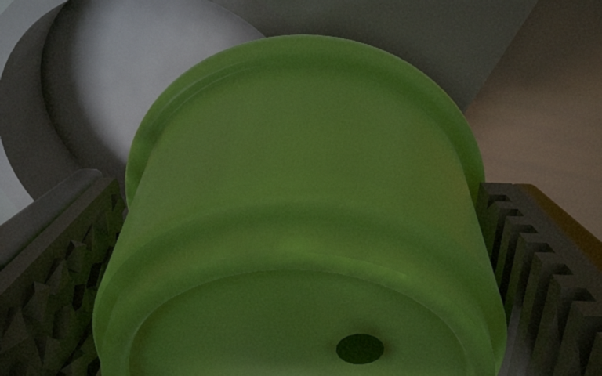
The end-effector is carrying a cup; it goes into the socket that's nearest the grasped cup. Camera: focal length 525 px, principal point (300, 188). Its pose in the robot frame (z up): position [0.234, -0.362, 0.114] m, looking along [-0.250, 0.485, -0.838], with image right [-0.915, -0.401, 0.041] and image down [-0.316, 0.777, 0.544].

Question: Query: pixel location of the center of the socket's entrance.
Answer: (161, 147)
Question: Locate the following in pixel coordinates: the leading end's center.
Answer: (304, 203)
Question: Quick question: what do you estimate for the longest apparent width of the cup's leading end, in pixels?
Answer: 351 px
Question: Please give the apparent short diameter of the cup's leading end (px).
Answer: 286 px
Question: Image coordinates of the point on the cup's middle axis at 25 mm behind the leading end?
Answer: (298, 344)
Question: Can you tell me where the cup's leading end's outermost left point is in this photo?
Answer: (129, 171)
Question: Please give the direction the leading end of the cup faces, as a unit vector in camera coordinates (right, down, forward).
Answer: [0.03, -0.57, 0.82]
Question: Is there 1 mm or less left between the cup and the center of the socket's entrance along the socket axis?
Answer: no
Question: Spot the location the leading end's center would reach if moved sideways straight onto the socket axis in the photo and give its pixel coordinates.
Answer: (138, 206)
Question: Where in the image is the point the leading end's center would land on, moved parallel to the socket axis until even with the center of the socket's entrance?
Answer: (299, 144)
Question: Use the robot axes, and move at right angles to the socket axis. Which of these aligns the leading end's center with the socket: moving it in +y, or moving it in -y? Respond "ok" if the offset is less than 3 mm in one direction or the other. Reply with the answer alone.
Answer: +y
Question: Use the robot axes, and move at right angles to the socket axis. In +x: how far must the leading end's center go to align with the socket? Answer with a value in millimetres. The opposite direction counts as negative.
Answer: 21.8
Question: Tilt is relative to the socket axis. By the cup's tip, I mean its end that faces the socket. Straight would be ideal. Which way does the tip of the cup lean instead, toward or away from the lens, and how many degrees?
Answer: Toward the lens, 2.9°
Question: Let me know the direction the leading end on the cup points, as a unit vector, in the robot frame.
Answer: [-0.05, -0.06, -1.00]
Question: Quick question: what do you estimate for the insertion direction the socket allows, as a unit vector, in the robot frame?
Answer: [0.00, 0.00, -1.00]
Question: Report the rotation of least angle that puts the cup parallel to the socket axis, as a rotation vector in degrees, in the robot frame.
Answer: [4, -3, 0]
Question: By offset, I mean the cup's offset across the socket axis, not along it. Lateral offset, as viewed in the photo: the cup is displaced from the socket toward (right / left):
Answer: Right
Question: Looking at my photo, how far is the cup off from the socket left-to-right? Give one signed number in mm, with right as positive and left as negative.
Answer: +23.3 mm
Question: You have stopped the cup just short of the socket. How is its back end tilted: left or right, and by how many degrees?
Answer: Left, 3.5°
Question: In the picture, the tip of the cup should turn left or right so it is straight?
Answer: left
